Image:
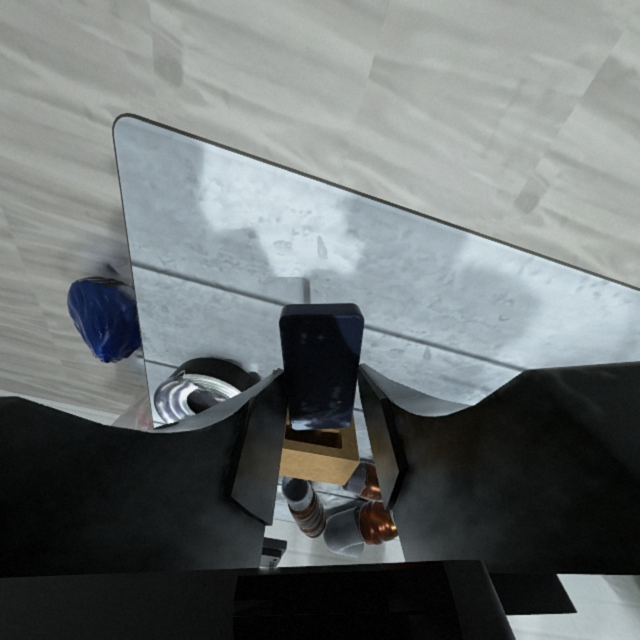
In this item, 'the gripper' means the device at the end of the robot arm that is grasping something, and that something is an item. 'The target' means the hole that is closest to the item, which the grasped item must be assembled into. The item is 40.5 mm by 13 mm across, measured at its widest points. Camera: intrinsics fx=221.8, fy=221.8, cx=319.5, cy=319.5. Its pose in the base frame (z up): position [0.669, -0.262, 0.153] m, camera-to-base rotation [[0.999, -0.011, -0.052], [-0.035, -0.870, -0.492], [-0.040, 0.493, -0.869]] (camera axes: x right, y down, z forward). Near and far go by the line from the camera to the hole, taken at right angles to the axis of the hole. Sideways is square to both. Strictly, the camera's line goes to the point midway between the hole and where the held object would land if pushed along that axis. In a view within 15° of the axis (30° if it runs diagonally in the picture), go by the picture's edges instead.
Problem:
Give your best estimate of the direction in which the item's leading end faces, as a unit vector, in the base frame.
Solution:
[-0.04, -1.00, -0.02]
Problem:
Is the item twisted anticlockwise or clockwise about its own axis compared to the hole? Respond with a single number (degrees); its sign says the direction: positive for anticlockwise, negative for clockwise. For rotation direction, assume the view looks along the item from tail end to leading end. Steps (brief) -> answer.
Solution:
Across its leading end, its midline runs from [292, 422] to [348, 420]
Matched to the hole, that would run from [292, 420] to [348, 421]
So it's rolled about 3° anticlockwise
So: 3
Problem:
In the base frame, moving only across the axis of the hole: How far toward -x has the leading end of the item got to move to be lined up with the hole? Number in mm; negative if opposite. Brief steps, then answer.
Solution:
Move to the right ≈ -0.2 mm, along [0.90, -0.29, 0.32]
Move away from the viewer ≈ -0.3 mm, along [0.31, -0.10, -0.95]
x: -0.2 × 0.9 + -0.3 × 0.31 = -0.3 mm
So: 0.3
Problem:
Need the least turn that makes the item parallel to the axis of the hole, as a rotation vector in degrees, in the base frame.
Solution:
[-1, 0, -15]
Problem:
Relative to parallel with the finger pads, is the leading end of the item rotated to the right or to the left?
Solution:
Left
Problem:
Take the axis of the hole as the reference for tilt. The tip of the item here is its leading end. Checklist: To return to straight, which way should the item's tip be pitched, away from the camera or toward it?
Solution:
The tip should be pitched 6° toward the camera.
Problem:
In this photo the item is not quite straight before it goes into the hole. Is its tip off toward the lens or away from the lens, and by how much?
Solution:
Away from the lens, 6°
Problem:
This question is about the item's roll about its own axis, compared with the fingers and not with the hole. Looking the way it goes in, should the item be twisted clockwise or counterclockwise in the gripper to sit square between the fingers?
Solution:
It should be twisted clockwise in the gripper.
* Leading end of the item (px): [320, 421]
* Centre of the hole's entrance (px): [314, 434]
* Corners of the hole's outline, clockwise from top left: [287, 420], [341, 430], [342, 449], [284, 439]
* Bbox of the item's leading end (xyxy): [292, 412, 349, 431]
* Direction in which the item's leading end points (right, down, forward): [0.00, 0.86, 0.51]
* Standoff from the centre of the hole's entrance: 15.5 mm
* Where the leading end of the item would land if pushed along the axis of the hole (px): [314, 434]
